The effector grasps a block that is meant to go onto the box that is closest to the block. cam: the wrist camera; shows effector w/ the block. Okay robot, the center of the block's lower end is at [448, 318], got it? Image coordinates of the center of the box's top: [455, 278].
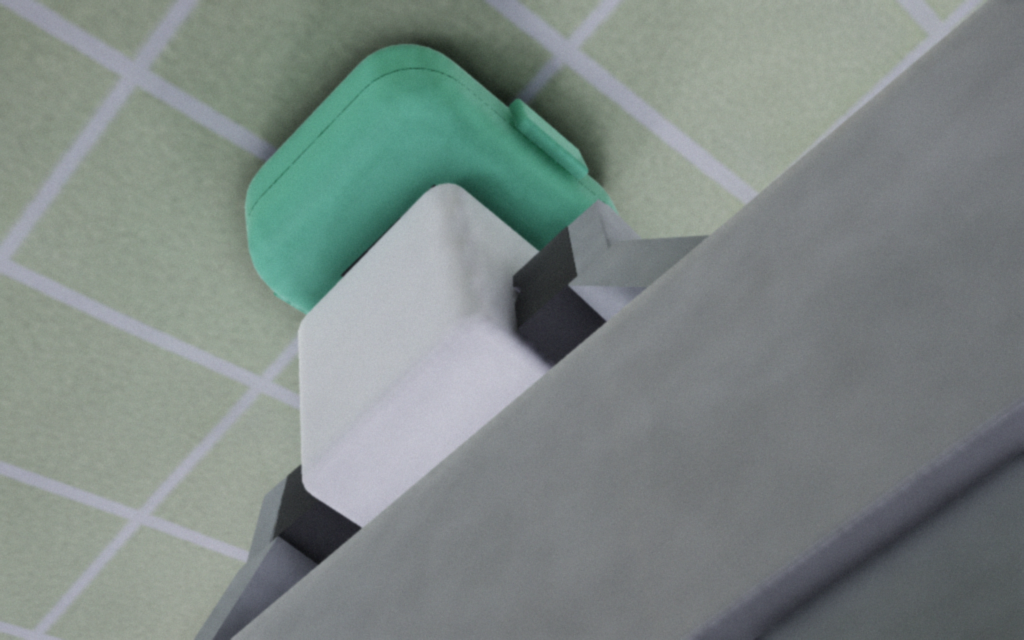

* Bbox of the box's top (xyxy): [249, 101, 643, 418]
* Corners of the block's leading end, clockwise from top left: [444, 169], [607, 305], [452, 445], [284, 331]
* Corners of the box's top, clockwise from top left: [421, 101], [643, 278], [481, 418], [249, 278]
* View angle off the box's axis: 37.6°
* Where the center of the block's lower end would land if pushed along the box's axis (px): [443, 296]
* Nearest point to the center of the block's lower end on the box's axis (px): [461, 300]

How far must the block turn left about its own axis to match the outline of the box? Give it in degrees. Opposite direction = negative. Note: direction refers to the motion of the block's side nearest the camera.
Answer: 0.1

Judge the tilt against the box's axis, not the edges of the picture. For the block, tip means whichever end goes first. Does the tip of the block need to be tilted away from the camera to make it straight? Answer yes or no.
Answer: no

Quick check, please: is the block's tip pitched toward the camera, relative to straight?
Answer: No

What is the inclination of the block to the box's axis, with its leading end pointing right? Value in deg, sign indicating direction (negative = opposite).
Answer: 2.4

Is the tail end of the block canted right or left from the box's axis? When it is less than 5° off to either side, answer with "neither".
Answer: neither

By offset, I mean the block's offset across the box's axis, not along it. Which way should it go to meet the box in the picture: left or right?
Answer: Right

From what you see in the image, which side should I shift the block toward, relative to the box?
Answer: The right

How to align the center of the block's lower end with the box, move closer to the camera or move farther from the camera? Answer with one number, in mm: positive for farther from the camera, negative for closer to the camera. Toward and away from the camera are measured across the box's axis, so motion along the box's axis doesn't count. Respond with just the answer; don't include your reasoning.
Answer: -2.6

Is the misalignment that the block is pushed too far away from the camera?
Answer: Yes

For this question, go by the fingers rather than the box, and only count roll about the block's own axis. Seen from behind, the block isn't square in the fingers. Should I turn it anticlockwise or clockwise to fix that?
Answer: clockwise
